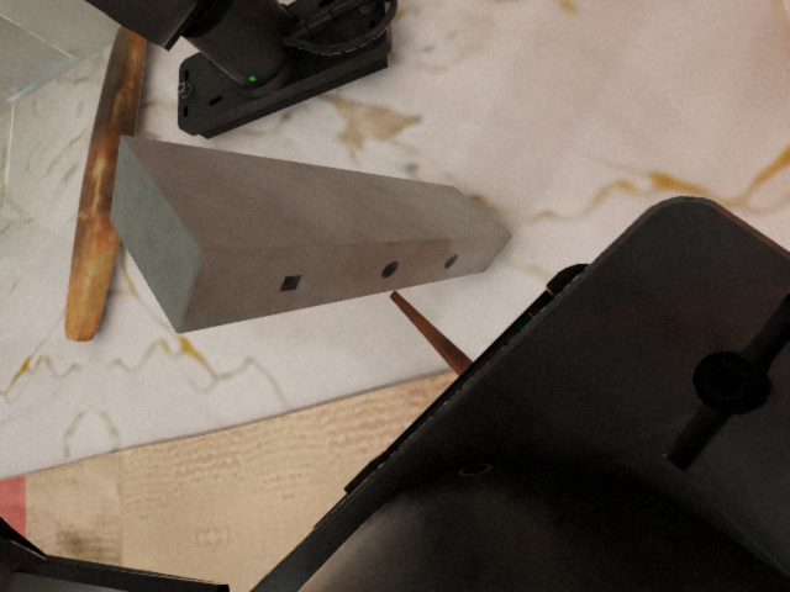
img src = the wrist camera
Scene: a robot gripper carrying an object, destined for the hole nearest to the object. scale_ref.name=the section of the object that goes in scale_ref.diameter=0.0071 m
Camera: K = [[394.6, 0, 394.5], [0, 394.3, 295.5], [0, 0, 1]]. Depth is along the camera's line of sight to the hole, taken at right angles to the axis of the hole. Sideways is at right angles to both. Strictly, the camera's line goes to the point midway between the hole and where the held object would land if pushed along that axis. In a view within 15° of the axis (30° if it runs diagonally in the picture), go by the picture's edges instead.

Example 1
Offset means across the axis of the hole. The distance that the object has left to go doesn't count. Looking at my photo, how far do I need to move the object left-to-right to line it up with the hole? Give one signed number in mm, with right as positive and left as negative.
+5.6 mm

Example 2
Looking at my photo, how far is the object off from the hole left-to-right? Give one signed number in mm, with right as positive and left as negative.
-5.6 mm

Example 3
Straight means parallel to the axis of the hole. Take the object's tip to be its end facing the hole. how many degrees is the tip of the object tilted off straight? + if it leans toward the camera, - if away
+10°

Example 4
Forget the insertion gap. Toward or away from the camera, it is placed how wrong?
Too much toward the camera

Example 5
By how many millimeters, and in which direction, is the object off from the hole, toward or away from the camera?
4.5 mm toward the camera
